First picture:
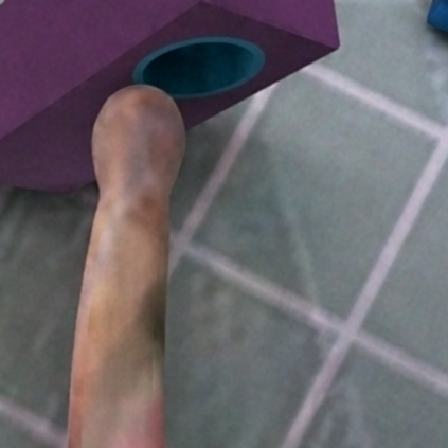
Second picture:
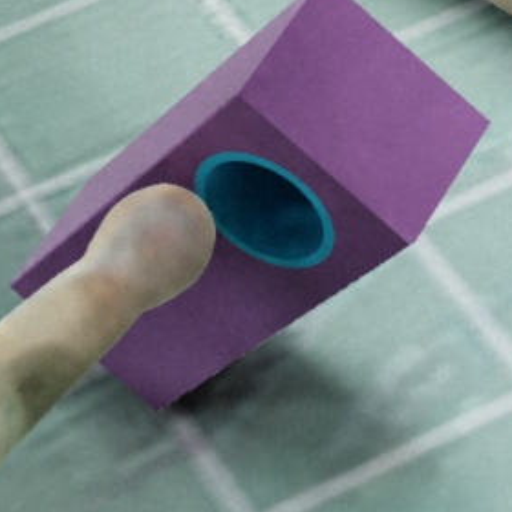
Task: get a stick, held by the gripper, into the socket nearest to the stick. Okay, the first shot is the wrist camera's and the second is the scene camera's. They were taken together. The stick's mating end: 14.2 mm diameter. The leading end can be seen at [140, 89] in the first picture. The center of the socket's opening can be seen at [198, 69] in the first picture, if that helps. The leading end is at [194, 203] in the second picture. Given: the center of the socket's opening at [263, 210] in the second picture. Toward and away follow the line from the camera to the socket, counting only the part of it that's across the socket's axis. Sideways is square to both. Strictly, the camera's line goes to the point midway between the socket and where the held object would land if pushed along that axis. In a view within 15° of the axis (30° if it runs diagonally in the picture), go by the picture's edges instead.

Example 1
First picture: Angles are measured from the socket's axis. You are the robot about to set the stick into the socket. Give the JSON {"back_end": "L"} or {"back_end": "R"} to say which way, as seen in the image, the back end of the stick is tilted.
{"back_end": "L"}

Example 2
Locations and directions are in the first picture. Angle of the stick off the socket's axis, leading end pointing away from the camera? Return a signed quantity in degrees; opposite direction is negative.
2

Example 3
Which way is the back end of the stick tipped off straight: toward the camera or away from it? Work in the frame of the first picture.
The back end is tipped toward the camera.

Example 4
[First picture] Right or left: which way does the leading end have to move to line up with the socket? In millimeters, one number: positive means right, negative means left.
9.1

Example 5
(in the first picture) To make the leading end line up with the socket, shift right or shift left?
right
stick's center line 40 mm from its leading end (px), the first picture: [135, 344]
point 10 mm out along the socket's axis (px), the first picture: [205, 131]
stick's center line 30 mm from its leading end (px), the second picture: [54, 351]
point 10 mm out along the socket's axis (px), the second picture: [227, 263]
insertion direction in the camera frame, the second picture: [0.49, -0.67, 0.56]
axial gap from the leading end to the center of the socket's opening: 2.1 mm
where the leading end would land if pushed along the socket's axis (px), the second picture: [201, 192]
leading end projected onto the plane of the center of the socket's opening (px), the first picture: [139, 76]

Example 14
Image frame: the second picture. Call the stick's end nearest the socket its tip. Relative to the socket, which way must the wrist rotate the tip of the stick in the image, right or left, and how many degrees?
Left, 7 degrees
